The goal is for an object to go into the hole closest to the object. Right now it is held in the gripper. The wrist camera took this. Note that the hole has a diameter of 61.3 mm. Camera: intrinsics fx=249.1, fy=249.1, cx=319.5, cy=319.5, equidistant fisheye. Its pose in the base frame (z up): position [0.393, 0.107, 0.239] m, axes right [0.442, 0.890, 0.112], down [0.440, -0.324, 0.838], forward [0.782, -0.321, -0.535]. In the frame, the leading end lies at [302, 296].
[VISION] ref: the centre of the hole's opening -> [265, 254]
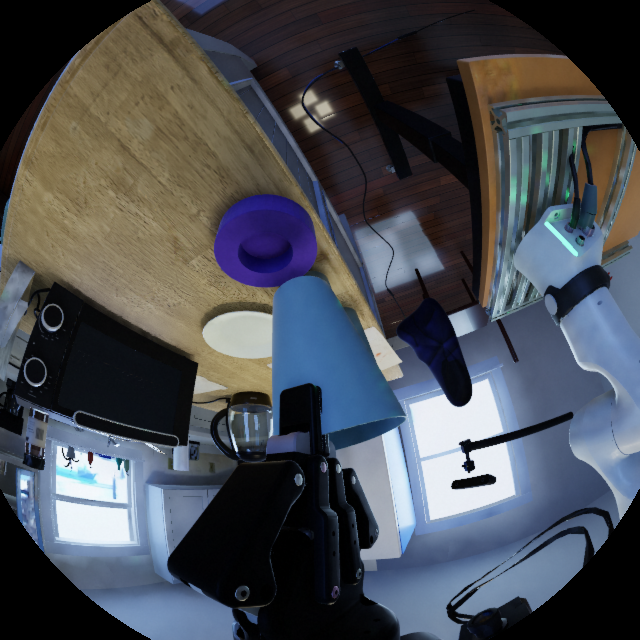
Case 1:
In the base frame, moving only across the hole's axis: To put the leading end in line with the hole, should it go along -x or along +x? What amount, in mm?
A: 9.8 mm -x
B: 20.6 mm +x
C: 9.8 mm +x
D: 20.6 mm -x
A
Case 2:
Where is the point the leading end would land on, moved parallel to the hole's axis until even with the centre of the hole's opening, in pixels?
[297, 245]
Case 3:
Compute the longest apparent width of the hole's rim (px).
55 px
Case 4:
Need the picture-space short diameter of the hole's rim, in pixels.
41 px
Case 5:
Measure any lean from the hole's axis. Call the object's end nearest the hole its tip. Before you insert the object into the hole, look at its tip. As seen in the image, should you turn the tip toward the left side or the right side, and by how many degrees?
The right side, 7 degrees
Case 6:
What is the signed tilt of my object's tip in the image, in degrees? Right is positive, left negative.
-7°
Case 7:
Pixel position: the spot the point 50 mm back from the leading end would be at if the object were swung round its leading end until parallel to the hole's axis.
[306, 347]
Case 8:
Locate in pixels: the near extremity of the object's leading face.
[303, 274]
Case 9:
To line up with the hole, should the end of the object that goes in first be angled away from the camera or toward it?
toward
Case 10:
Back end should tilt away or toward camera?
away
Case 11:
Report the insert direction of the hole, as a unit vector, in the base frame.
[0.00, 0.00, -1.00]
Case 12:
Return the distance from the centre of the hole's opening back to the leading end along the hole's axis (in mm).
70.1 mm
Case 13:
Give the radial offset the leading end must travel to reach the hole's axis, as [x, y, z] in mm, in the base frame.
[-9.8, -35.8, 0.0]
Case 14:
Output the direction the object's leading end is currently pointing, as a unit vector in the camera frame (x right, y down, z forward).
[-0.24, -0.77, 0.59]
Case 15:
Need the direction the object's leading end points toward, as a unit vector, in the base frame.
[0.01, -0.15, -0.99]
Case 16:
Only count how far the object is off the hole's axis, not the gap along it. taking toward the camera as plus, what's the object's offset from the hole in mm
+10.9 mm
